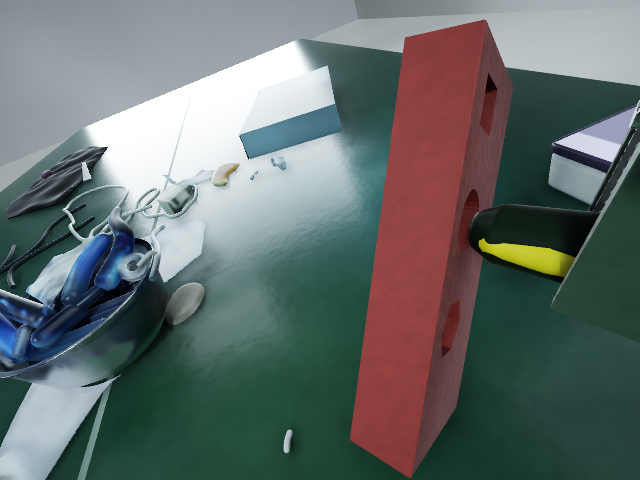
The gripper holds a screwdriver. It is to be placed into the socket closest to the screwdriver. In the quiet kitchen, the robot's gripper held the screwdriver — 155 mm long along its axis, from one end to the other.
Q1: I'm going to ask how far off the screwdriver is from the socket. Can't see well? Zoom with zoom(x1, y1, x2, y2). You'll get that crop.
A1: zoom(430, 90, 640, 300)
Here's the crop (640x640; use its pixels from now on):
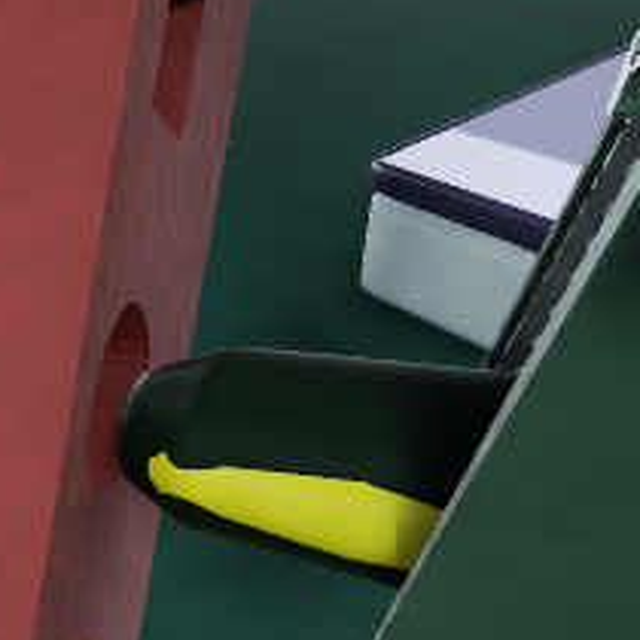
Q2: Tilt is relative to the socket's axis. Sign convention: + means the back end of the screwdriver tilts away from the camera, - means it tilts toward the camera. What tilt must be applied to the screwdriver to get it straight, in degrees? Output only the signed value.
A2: +5
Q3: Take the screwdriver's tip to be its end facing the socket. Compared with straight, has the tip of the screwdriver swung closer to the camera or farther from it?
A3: farther
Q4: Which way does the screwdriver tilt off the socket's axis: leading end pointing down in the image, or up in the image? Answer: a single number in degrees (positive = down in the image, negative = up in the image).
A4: -3
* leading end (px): x=127, y=422
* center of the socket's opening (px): x=119, y=401
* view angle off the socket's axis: 77 degrees
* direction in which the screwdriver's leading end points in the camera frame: [-0.71, -0.22, 0.66]
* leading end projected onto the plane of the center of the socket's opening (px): x=118, y=421
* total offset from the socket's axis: 2.9 mm
